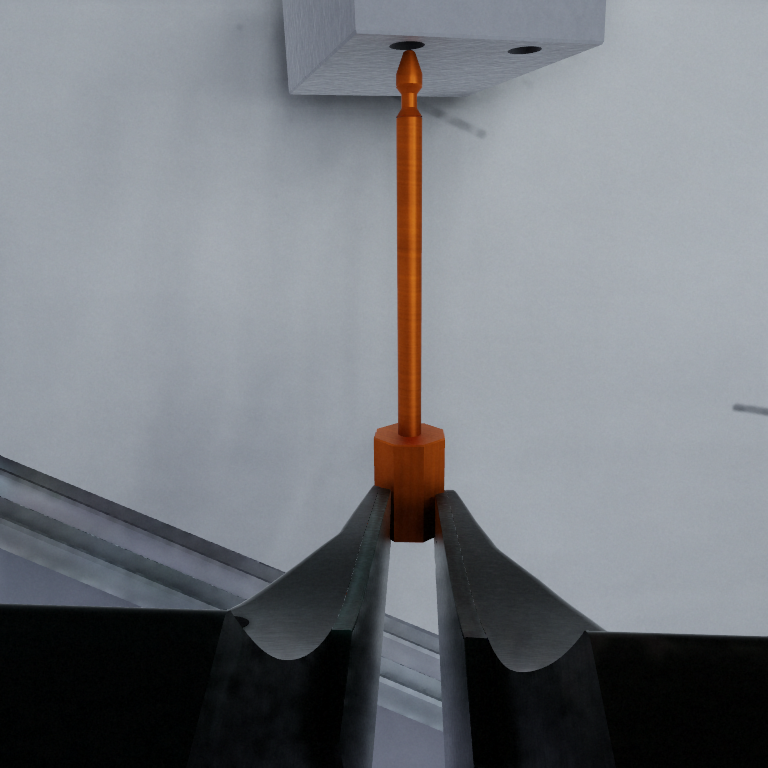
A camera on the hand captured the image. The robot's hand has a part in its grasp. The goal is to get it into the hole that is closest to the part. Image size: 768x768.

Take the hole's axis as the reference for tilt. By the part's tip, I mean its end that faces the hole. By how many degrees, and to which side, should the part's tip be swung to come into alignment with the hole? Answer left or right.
1.5 degrees, left
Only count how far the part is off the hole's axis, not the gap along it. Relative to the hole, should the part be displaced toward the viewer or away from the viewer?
Away from the viewer
